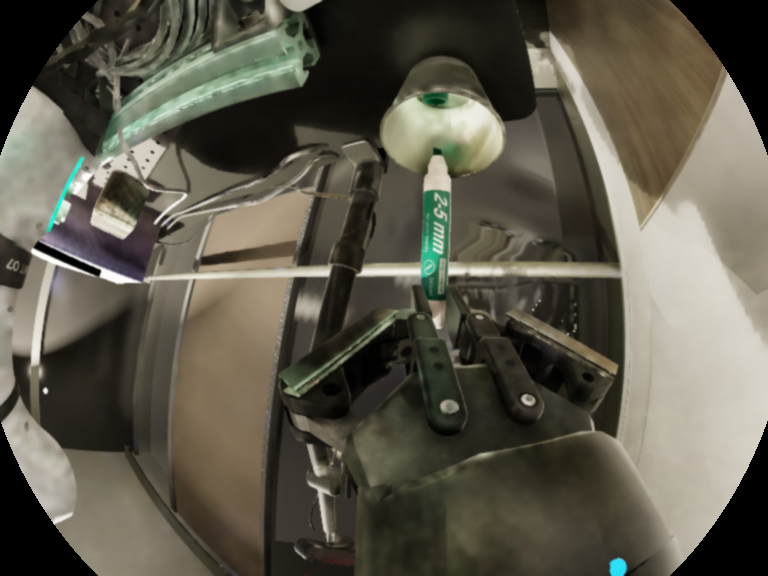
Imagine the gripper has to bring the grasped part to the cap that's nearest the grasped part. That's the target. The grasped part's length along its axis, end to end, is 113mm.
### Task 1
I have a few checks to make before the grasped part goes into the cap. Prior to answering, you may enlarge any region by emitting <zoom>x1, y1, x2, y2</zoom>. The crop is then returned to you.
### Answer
<zoom>370, 70, 510, 210</zoom>
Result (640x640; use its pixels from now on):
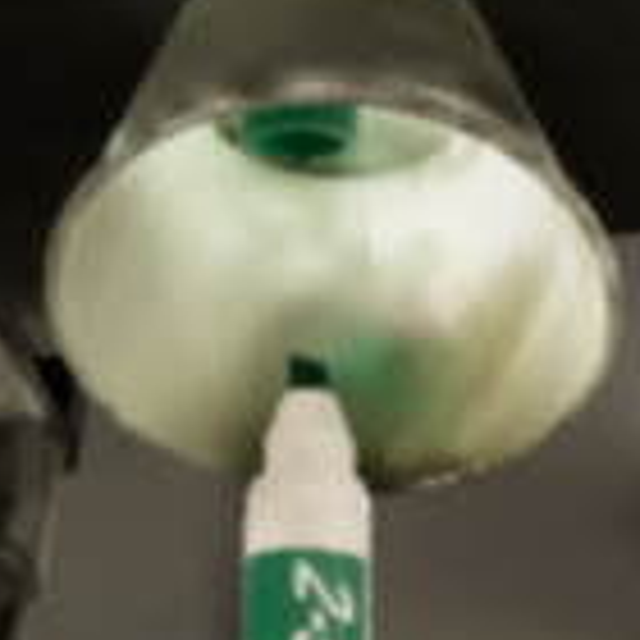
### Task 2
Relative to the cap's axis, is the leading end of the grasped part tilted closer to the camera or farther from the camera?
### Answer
farther
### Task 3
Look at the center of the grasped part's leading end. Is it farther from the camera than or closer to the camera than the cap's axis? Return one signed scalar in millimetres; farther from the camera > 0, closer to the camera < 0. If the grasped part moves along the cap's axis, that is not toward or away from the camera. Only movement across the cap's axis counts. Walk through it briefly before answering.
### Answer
Leading end at (304, 355), cap at (300, 144)
Gap along the axis ≈ 29.7 mm
Pushed straight in, it lands at (301, 160)
Its miss has a component of 15.9 px farther from the camera
Scale that way ≈ 2.25 px/mm
Offset = 15.9 / 2.25 = 7.1 mm
Final answer: 7.1
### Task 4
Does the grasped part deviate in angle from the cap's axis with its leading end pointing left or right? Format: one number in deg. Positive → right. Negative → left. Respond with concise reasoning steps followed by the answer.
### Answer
Leading end at (304, 355)
30 mm back along its center line: (303, 558)
If it were straight, that would be at (304, 564)
The difference has a component of 1.3 px left
At about 7.28 px/mm, that's 1.3 / 7.28 = 0.2 mm
Its tail end leans asin(0.2 / 30) = 0° that way
Final answer: 0
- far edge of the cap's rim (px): (301, 158)
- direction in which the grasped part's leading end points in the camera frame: [0.04, -0.99, -0.10]
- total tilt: 13°
